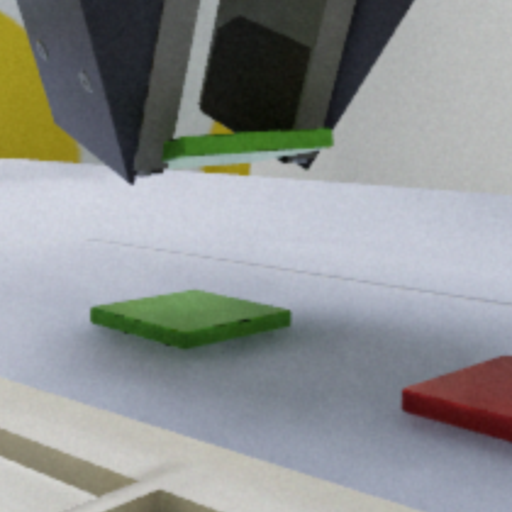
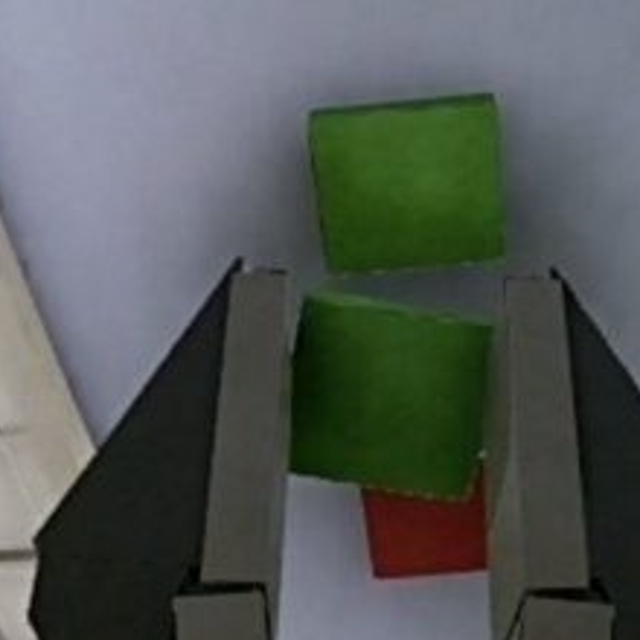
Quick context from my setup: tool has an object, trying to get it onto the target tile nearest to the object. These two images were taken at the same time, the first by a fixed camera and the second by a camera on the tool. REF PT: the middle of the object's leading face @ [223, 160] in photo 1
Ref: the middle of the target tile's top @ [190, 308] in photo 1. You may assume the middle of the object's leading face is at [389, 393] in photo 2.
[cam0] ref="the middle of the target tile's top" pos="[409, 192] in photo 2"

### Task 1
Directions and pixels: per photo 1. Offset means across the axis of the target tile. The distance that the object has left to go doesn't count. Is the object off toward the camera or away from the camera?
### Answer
toward the camera
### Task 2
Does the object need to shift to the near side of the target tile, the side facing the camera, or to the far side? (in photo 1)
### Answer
far
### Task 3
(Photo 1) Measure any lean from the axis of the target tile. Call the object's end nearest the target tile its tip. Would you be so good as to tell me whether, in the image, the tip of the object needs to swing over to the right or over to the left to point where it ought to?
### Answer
It needs to swing 5.7° over to the left.
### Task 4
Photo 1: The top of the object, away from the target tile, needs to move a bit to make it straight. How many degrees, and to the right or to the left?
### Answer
5.7° to the right
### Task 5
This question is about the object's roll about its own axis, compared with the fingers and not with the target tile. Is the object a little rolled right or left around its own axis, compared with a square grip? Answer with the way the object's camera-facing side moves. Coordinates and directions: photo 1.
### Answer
left
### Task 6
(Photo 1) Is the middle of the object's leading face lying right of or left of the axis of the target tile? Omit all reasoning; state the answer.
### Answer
right
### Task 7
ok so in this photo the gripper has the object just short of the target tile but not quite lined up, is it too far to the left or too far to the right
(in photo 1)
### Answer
too far to the right
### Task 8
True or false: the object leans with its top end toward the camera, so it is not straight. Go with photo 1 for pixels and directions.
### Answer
False
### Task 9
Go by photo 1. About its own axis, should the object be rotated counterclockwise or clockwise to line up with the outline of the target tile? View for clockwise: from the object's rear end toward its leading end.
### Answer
counterclockwise
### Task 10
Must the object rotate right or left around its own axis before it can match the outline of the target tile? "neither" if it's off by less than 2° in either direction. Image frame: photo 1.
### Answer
right
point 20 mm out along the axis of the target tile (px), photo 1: [190, 195]
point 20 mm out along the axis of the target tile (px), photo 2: [416, 273]
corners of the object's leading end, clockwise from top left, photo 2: [305, 285], [514, 320], [465, 489], [270, 459]
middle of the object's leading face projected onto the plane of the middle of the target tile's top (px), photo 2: [384, 274]
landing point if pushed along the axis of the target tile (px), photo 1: [223, 324]
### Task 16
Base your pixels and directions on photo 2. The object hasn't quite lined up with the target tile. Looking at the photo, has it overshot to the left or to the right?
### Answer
It has overshot to the left.
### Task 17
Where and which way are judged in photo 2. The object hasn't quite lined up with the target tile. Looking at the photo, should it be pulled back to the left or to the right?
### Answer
It should be pulled back to the right.
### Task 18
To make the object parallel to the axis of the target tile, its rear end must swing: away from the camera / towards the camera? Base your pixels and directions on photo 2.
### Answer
away
